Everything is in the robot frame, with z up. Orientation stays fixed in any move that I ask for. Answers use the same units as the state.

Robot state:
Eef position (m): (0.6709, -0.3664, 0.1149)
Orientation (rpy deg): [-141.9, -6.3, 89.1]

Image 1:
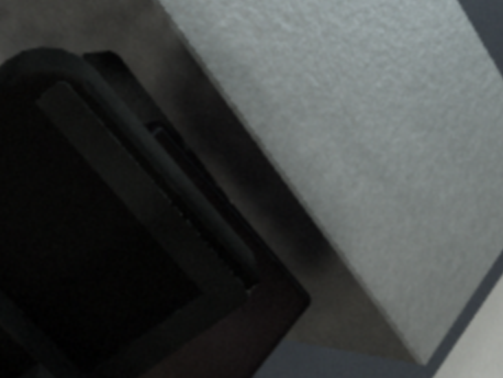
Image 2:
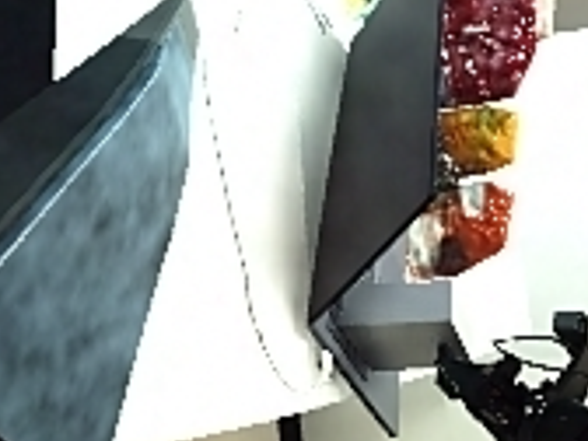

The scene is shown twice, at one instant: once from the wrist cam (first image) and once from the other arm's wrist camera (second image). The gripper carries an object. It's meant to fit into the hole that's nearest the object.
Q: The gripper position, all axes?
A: (0.6709, -0.3664, 0.1149)

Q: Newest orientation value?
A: [-141.9, -6.3, 89.1]
